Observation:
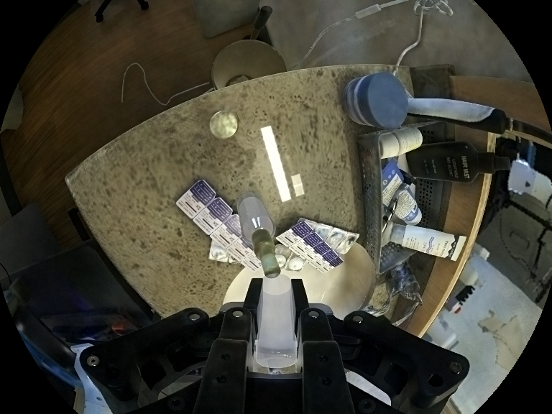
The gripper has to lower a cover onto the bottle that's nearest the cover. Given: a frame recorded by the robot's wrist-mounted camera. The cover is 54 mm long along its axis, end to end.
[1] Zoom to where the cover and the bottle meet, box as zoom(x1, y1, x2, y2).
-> zoom(220, 240, 330, 350)
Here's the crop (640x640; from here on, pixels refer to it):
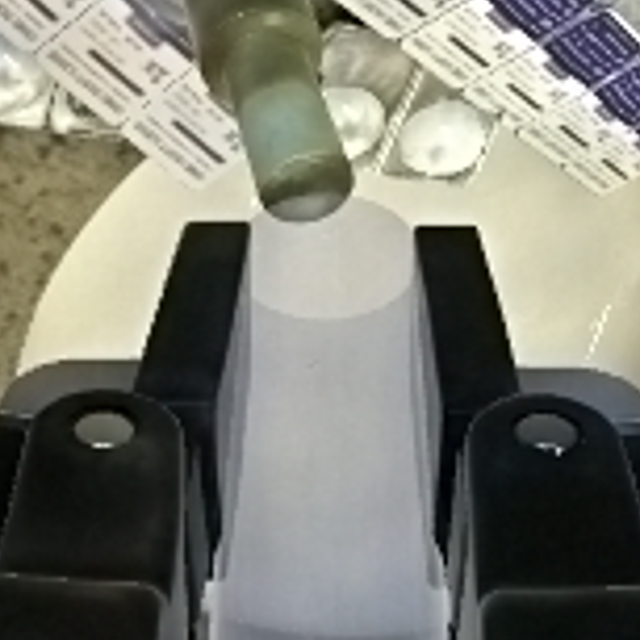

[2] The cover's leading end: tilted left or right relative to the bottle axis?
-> right

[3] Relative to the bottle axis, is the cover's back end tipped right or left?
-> left

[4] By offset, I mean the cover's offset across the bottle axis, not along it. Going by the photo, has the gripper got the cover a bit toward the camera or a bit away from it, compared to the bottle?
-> A bit toward the camera, 2 mm.

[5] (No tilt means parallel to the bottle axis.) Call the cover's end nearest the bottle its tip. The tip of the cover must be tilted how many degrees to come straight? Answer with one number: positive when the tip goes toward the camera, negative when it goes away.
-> +3°

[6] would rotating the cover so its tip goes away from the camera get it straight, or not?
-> no

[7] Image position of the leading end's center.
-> [325, 260]

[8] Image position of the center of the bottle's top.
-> [309, 193]

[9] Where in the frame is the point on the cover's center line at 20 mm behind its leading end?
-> [326, 399]

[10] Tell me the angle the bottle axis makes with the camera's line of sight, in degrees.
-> 45

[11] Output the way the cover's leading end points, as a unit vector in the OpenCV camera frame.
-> [0.00, -0.40, 0.91]

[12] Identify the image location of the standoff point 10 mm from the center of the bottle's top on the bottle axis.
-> [328, 249]

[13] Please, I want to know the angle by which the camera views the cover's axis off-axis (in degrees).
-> 46

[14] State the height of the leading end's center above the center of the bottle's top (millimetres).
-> 13

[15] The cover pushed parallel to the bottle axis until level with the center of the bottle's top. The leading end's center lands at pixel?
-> [299, 183]

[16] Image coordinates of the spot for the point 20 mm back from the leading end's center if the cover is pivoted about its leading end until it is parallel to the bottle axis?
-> [372, 395]

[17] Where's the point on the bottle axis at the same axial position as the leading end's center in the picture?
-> [335, 269]
